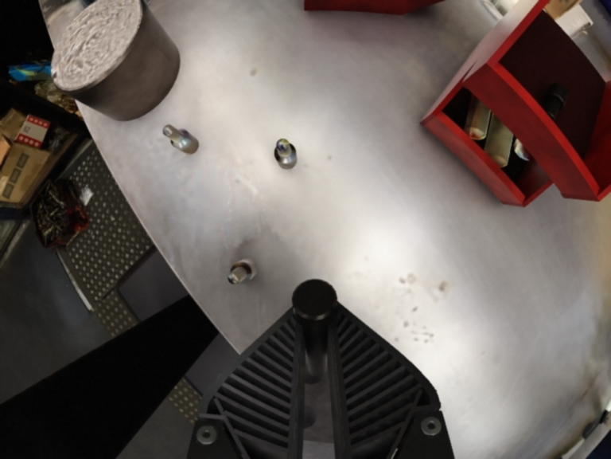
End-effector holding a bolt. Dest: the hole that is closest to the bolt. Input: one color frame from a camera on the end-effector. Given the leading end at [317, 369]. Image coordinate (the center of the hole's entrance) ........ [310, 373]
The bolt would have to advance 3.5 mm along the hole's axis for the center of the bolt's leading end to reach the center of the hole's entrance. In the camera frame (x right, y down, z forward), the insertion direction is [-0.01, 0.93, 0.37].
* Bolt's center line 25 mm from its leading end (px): [316, 352]
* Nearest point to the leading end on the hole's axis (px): [310, 368]
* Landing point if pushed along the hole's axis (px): [317, 374]
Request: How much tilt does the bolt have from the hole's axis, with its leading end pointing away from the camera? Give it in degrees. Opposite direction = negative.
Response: +25.5
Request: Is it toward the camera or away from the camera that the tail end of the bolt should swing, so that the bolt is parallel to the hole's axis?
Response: Away
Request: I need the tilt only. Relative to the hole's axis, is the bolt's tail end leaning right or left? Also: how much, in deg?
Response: 2.0° left
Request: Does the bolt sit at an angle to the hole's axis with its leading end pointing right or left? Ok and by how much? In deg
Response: 2.0° right
